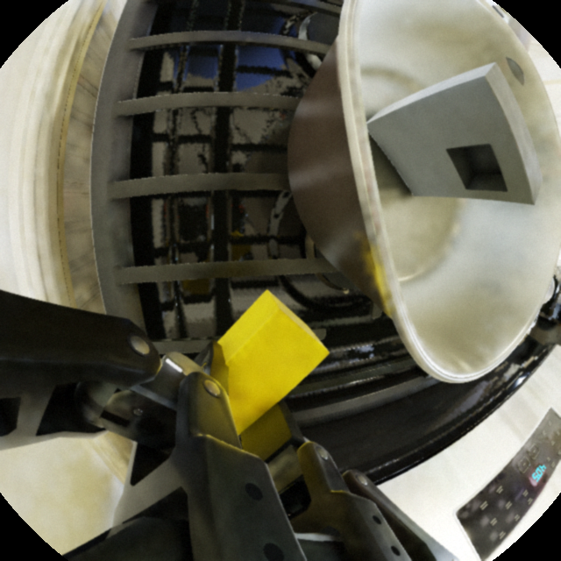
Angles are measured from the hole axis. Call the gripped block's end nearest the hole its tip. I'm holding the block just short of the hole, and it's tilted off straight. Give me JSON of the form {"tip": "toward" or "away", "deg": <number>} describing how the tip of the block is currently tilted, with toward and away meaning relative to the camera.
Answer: {"tip": "away", "deg": 3}

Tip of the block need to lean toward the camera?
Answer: Yes

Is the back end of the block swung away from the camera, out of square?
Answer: No

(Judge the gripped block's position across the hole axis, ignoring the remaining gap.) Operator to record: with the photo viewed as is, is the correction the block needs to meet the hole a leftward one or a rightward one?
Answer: Rightward

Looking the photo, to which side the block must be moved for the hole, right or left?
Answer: Right
